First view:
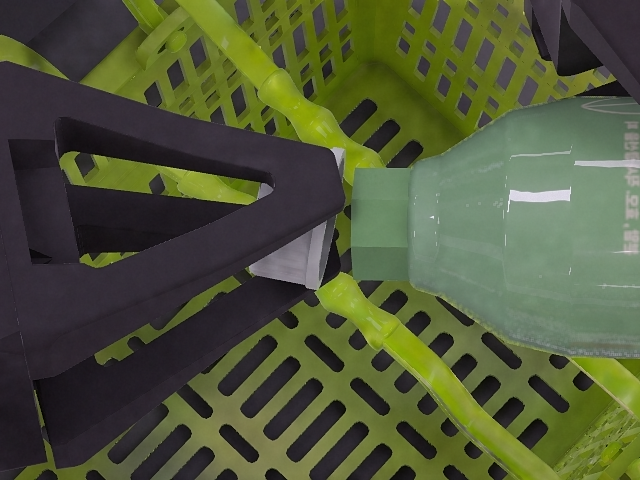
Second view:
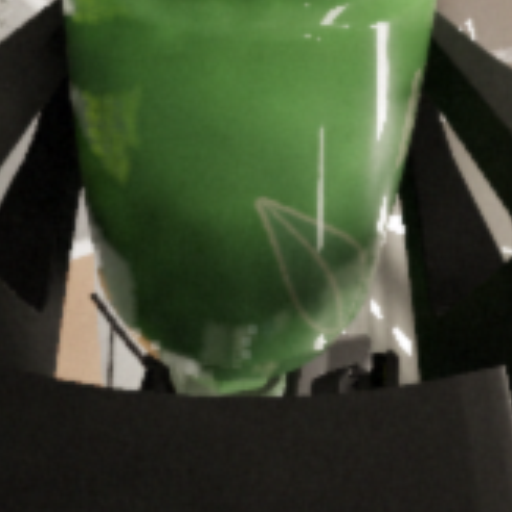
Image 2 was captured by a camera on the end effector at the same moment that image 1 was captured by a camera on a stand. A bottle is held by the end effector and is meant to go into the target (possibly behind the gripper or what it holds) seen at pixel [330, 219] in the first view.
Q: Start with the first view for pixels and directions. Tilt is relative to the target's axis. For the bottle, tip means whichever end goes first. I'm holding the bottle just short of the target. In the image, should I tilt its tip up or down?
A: Up
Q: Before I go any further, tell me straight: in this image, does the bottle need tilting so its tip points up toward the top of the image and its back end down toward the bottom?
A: Yes
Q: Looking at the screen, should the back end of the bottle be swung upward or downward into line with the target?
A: downward
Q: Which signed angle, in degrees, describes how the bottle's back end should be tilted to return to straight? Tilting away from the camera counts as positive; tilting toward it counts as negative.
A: +3°
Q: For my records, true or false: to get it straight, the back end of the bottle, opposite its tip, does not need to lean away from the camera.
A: False
